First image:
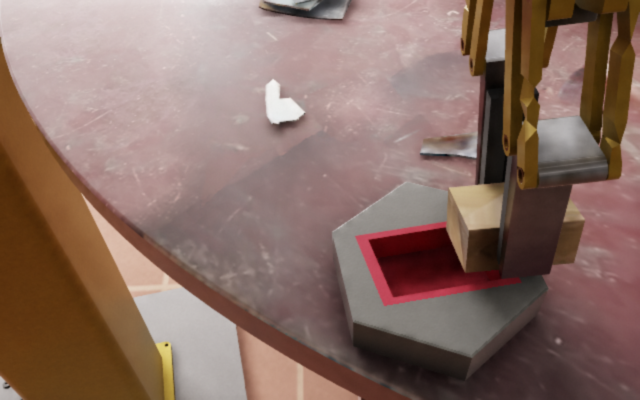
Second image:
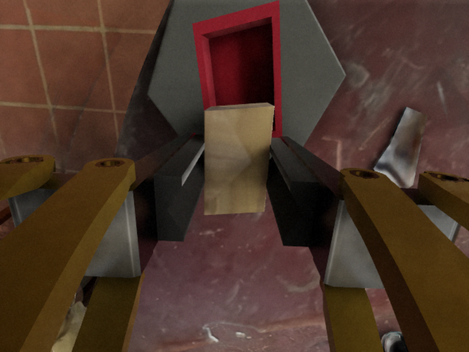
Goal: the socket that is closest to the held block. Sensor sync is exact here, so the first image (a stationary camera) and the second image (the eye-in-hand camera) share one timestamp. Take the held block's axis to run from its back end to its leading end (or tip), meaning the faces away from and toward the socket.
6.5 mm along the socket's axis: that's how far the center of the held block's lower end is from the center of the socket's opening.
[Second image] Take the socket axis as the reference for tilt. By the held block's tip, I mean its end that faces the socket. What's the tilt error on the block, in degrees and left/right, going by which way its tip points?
7° left

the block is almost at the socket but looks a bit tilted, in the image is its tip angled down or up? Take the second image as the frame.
its tip is angled down.

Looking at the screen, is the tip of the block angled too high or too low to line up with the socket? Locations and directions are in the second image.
Too low

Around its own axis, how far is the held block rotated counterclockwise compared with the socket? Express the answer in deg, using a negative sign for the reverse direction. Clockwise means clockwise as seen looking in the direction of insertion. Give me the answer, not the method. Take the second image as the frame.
-8

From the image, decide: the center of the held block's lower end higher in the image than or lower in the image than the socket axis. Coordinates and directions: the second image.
Lower

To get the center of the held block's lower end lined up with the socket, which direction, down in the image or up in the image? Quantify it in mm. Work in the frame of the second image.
Up, 34 mm
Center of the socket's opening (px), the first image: (435,258)
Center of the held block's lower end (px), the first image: (507,245)
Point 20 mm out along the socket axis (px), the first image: (439,232)
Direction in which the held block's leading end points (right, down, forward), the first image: [0.10, 0.74, 0.66]
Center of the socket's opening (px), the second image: (240,85)
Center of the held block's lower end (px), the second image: (236,150)
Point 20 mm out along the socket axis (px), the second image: (235,87)
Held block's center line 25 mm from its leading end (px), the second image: (236,162)
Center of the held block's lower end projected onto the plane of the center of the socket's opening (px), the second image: (238,147)
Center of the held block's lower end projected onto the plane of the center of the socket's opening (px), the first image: (504,254)

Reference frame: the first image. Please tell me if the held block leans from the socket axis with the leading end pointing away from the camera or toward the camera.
Toward

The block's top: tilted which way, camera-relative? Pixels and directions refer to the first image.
Away from the camera.
